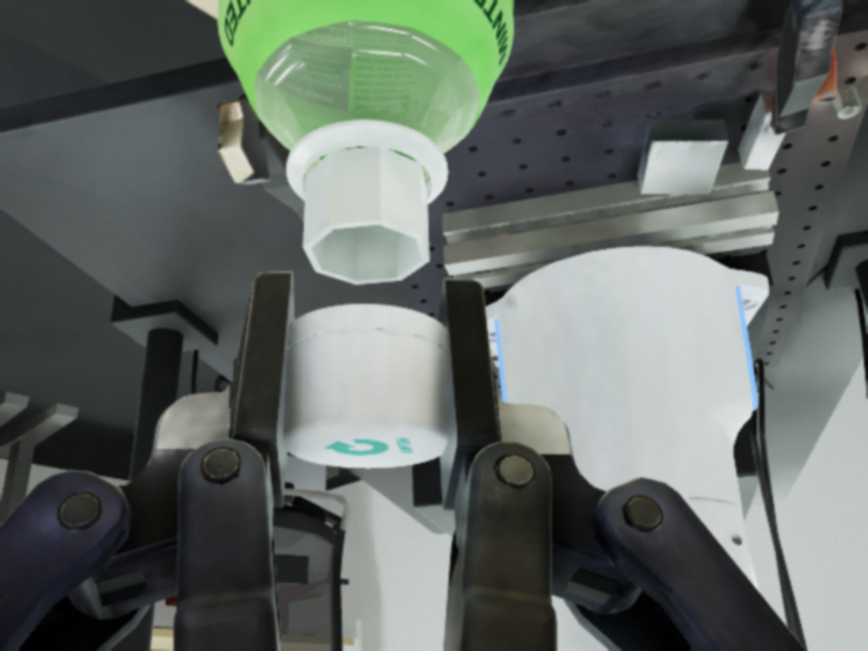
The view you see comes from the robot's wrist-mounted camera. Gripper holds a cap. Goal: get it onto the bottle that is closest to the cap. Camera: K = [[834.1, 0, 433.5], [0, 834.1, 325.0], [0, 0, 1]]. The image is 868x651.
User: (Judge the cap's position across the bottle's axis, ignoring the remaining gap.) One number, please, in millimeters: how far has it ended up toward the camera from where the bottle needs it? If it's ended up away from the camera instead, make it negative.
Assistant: +2 mm
